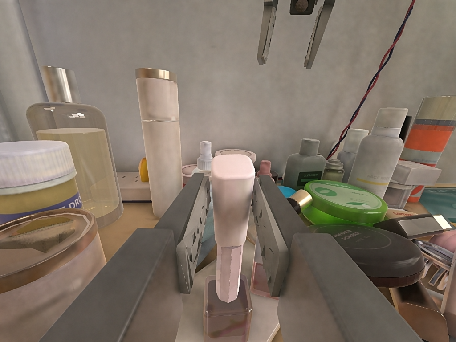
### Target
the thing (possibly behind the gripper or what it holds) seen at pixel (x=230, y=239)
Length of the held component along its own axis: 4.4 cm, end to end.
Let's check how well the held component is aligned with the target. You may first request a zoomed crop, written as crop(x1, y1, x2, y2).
crop(150, 100, 320, 270)
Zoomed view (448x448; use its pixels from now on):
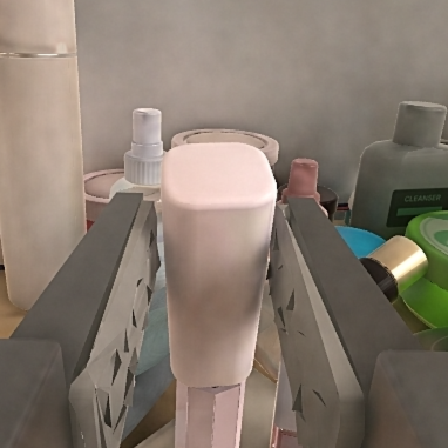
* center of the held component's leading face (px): x=210, y=349
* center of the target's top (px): x=212, y=366
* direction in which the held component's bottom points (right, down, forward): [-0.01, 0.81, 0.59]
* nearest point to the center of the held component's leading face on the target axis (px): x=213, y=350
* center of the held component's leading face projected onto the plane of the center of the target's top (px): x=209, y=365

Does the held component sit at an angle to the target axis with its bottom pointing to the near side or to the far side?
far side

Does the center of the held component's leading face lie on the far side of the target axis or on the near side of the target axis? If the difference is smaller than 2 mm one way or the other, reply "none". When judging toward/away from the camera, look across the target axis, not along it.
none
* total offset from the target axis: 0.6 mm
